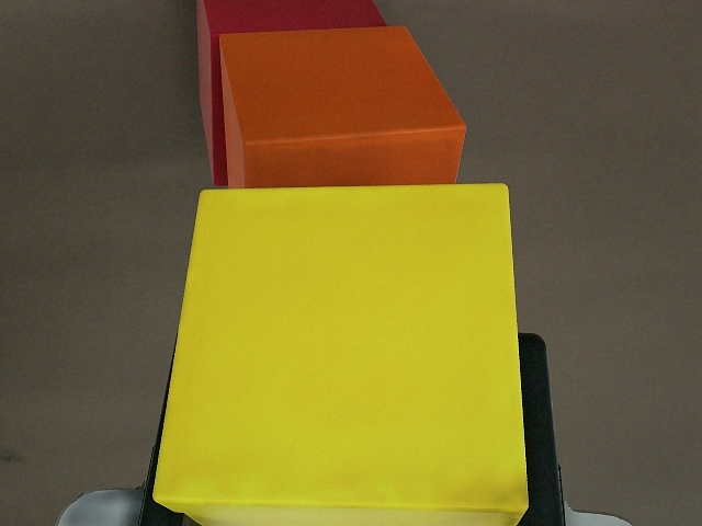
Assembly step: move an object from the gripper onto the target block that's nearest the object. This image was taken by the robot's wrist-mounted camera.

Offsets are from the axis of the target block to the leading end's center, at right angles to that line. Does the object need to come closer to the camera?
No.
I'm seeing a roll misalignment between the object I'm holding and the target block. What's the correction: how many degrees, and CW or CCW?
11.3° CW
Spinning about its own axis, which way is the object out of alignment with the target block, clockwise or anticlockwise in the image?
It's out anticlockwise.
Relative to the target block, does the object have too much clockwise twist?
No.
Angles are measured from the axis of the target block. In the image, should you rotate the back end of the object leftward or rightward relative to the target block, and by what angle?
Rightward, 18.9°
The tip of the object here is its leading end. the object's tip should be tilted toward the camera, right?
no
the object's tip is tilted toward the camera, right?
yes
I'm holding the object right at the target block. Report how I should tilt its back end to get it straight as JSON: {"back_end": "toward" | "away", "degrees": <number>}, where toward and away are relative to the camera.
{"back_end": "toward", "degrees": 15.4}
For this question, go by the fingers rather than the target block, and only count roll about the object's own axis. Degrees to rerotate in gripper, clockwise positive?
+5.1°
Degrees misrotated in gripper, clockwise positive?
-5.1°
